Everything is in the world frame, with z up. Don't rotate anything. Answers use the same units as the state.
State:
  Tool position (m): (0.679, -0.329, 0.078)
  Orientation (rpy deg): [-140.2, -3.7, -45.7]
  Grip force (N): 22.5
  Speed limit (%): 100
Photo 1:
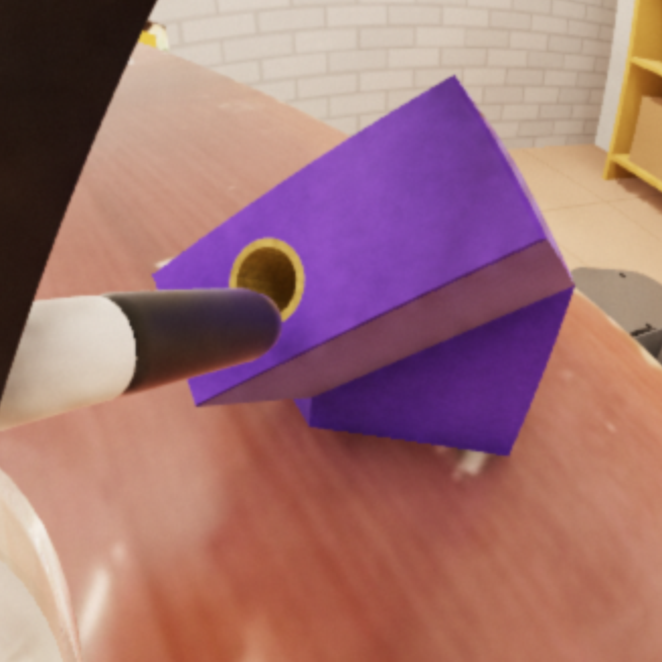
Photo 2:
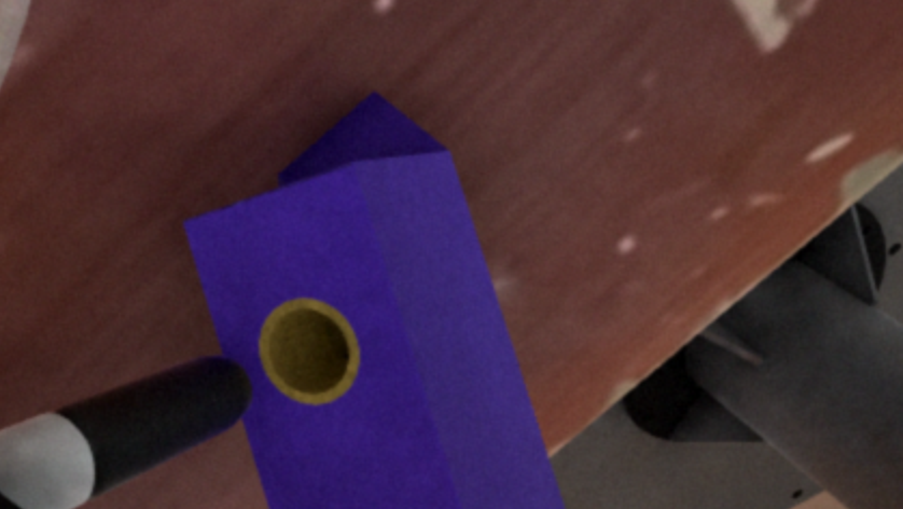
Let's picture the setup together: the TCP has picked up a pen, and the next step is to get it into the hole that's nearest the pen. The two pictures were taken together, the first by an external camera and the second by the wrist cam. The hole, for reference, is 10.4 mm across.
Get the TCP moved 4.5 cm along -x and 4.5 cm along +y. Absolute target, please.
(0.634, -0.284, 0.078)
